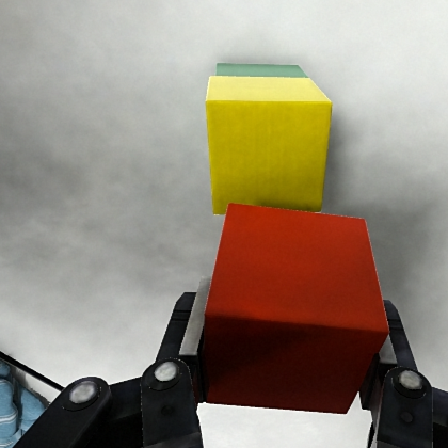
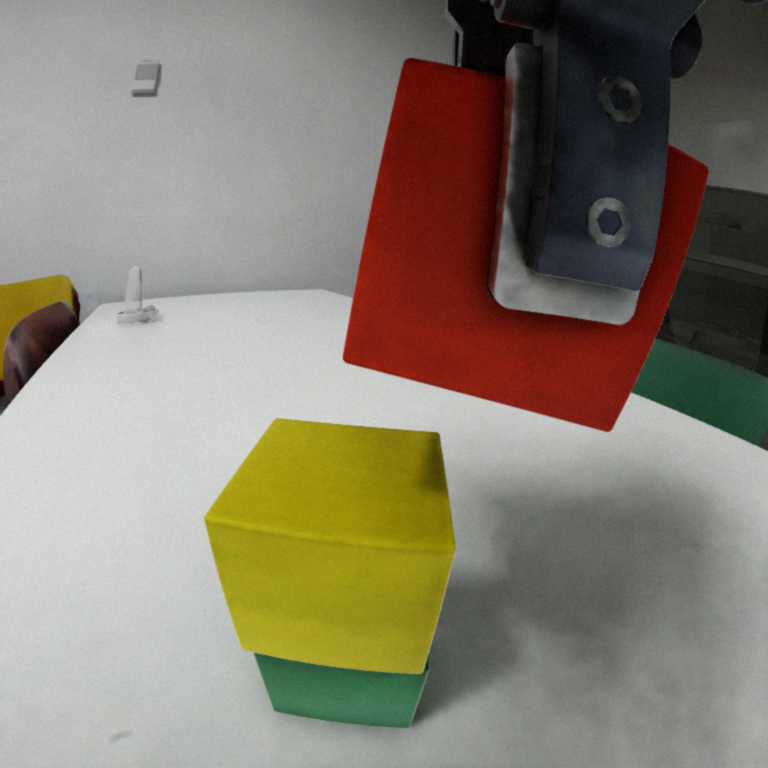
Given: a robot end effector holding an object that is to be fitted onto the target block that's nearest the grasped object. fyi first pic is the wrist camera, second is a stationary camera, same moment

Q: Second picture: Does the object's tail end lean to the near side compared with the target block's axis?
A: yes

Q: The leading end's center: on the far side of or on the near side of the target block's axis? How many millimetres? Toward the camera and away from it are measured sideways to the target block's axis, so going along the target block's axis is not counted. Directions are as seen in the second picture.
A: far side, 6.1 mm

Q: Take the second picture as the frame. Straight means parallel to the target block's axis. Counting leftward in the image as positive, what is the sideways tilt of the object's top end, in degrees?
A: -9°

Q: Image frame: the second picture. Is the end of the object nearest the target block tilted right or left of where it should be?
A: left

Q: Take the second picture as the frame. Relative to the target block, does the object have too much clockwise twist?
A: Yes.

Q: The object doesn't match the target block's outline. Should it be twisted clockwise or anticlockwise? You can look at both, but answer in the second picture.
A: anticlockwise

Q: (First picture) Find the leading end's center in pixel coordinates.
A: [288, 258]

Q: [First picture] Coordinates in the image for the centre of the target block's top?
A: [269, 162]

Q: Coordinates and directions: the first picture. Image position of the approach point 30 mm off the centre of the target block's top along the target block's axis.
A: [277, 194]

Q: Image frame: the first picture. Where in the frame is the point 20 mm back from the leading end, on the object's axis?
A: [287, 298]

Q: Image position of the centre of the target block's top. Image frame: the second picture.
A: [342, 468]

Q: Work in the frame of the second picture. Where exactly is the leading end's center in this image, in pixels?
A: [477, 348]

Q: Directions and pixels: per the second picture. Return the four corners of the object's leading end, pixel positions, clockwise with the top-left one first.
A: [386, 294], [552, 340], [611, 435], [339, 364]

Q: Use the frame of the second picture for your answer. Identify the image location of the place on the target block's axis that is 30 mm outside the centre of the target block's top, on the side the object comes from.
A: [346, 343]

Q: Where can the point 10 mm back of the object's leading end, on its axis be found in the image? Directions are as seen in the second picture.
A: [490, 306]

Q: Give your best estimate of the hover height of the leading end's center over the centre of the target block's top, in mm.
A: 30.0 mm

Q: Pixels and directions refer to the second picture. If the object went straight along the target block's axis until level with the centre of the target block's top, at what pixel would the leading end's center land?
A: [459, 466]

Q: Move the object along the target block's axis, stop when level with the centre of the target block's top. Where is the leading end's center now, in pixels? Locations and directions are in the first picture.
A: [279, 220]

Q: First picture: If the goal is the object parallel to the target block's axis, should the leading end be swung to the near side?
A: no

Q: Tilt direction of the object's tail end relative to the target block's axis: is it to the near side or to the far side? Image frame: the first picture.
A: far side
